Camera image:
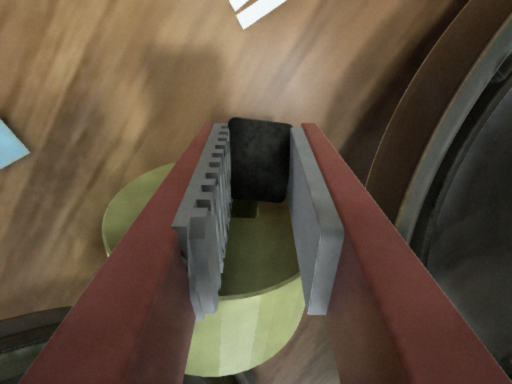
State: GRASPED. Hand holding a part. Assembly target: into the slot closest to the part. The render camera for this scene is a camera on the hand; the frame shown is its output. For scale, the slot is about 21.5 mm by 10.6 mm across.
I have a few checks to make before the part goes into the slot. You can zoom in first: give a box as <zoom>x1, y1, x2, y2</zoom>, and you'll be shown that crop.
<zoom>150, 90, 390, 330</zoom>
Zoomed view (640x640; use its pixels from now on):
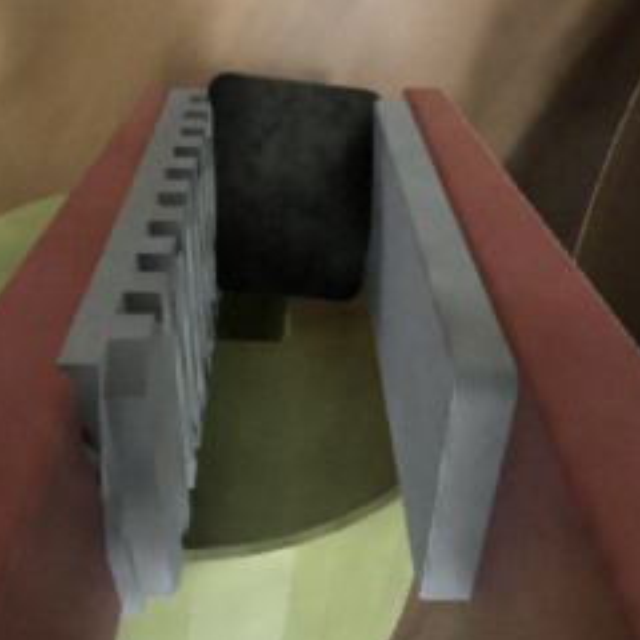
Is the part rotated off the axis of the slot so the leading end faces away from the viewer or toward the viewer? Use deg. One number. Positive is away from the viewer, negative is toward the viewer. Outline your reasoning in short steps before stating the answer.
If it were straight, the part would be seen about 55° from end-on
It's seen about 73° from end-on
Its tail end leans 73 - 55 = 18° away from the viewer, so its leading end points toward the viewer
So: -18
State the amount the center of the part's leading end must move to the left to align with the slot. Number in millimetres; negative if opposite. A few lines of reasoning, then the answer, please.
Leading end at (282, 296), slot at (190, 307)
Gap along the axis ≈ 4.0 mm
Pushed straight in, it lands at (279, 327)
Its miss has a component of 90.3 px to the right
Scale that way ≈ 9.46 px/mm
Offset = 90.3 / 9.46 = 9.5 mm
So: 9.5
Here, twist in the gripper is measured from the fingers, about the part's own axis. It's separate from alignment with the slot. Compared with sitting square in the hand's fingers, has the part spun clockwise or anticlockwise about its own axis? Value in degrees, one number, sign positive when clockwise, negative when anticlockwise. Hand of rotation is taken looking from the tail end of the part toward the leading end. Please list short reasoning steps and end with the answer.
Across its leading end, its midline runs from (205, 290) to (359, 302)
Square in the fingers, that would run from (205, 290) to (359, 303)
So it's rolled about 1° anticlockwise
So: -1
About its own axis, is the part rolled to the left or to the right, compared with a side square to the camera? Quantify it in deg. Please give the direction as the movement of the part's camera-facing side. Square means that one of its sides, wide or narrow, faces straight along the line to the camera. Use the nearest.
Right, 2 degrees
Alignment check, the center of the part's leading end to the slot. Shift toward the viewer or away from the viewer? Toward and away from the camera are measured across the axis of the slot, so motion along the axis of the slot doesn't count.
Away
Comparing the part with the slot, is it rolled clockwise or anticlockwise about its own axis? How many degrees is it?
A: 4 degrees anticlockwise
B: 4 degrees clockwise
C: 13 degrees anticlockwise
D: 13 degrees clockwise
B
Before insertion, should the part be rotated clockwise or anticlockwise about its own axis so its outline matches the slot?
Anticlockwise
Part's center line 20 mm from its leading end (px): (300, 95)
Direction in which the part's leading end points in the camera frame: [-0.08, 0.96, 0.25]
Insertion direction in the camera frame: [-0.10, 0.83, 0.55]
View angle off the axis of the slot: 53 degrees
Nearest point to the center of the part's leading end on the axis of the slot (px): (191, 276)
